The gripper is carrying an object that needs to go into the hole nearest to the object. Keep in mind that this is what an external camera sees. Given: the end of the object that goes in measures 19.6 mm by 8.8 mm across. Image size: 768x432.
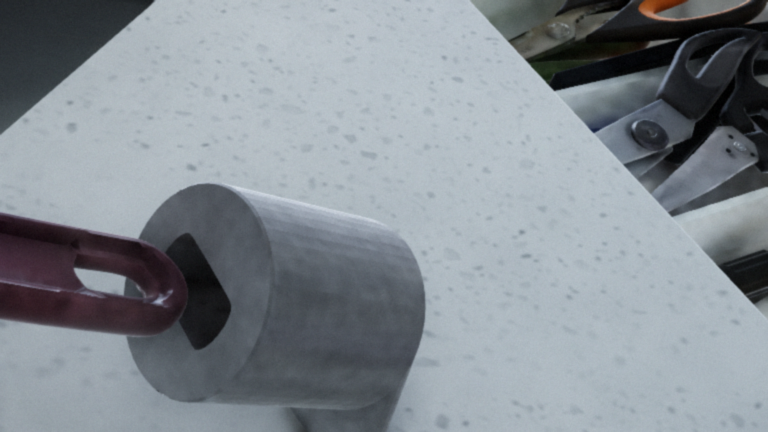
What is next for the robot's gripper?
Roll the object 10° anticlockwise, as seen from its rear end. Then guide it straight in.
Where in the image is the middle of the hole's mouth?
(192, 290)
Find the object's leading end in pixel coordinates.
(177, 294)
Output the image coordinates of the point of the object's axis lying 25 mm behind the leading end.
(68, 276)
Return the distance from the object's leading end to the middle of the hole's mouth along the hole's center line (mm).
2.3 mm
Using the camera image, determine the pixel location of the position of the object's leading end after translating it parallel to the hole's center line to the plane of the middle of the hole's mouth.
(187, 295)
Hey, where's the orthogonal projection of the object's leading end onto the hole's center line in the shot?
(183, 288)
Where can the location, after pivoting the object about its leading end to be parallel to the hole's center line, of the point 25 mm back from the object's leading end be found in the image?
(68, 279)
